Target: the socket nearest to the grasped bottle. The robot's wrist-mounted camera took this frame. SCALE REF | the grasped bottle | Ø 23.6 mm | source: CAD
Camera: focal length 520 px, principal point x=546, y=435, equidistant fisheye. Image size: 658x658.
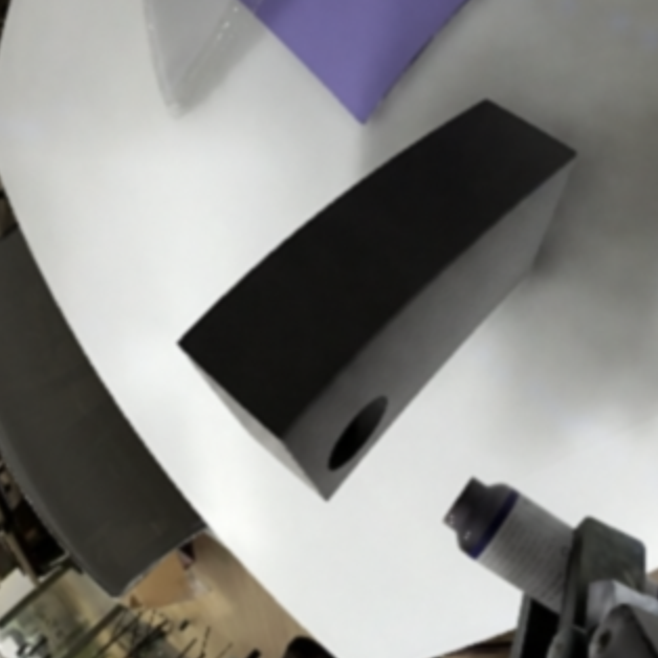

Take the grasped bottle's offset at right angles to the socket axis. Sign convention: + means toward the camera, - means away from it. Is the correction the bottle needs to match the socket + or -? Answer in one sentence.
The correction is +.
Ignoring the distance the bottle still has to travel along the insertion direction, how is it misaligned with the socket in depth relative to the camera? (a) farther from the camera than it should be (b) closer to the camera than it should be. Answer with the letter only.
a
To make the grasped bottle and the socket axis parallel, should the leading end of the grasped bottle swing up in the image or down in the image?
up
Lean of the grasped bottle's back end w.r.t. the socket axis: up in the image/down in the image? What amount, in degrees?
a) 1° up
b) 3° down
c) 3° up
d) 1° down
c
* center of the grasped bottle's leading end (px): x=457, y=499
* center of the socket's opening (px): x=358, y=433
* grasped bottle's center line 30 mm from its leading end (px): x=543, y=556
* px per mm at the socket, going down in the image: 3.8
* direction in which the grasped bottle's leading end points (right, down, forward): [-0.82, -0.57, -0.06]
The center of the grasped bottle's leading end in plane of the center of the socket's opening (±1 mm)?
no
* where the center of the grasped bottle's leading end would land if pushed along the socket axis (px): x=373, y=434
